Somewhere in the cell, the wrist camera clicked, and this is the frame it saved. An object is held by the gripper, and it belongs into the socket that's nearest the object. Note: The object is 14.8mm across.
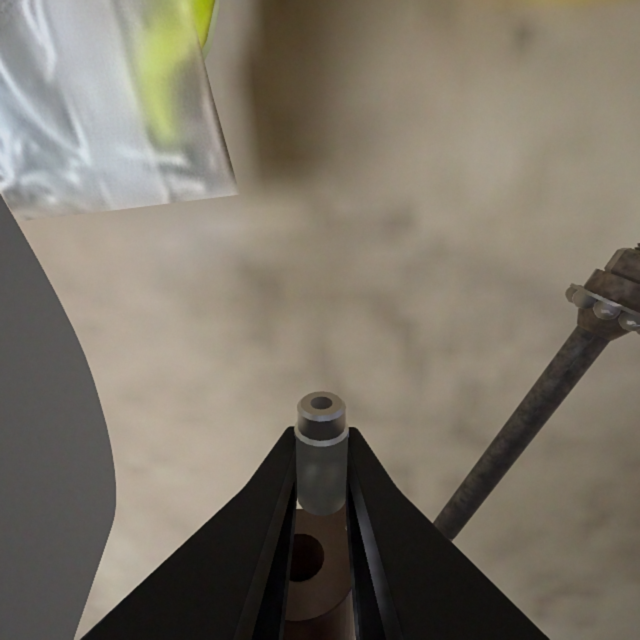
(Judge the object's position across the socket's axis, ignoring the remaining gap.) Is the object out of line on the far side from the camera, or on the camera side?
On the camera side, 4 mm.
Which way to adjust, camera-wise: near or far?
Far.
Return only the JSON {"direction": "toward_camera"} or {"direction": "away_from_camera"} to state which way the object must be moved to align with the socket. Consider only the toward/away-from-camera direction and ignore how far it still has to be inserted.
{"direction": "away_from_camera"}
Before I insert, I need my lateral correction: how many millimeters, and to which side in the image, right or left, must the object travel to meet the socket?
8 mm, left
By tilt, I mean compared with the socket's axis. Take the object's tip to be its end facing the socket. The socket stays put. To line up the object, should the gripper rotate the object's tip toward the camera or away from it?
Rotate the tip 2.2° toward the camera.
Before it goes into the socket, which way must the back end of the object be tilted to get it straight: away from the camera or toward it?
The back end must be tilted 2.2° away from the camera.
